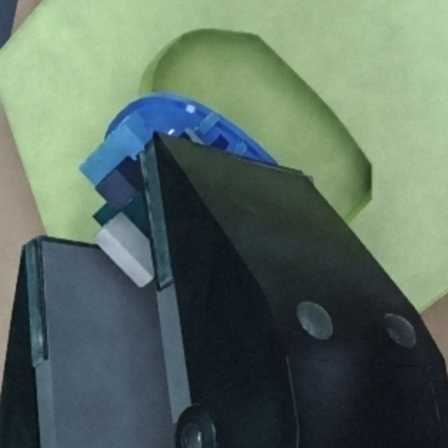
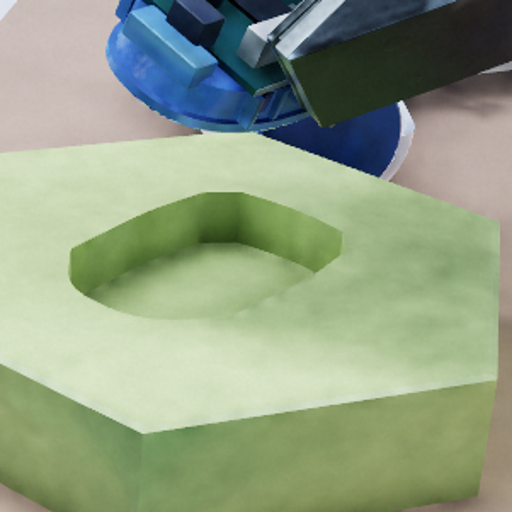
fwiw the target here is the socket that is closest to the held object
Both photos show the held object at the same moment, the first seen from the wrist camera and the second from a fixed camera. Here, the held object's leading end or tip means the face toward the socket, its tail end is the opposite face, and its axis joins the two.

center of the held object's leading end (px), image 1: (227,205)
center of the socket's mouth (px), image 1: (247,146)
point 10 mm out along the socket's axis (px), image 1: (237,159)
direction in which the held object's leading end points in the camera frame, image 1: [0.45, -0.54, 0.71]
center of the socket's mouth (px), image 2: (204,254)
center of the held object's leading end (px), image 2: (225,70)
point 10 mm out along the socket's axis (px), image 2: (208,200)
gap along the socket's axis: 31.8 mm
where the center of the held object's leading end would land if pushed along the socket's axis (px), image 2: (212,247)
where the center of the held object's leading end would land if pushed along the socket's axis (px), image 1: (260,155)
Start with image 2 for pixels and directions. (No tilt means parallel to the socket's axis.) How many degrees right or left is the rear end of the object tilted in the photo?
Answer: 17° right.
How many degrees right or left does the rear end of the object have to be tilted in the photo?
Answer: 17° left.
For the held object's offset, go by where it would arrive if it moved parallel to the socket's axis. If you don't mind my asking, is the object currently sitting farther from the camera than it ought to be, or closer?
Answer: farther
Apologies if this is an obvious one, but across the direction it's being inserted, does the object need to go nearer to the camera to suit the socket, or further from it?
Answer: nearer
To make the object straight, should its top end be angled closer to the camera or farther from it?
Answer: It should be angled farther from the camera.
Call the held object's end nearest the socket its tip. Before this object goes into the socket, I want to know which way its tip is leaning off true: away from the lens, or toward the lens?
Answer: Away from the lens
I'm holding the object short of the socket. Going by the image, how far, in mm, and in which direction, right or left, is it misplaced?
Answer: 1.3 mm, right
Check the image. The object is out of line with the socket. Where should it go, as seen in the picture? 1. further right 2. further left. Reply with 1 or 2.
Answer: 2
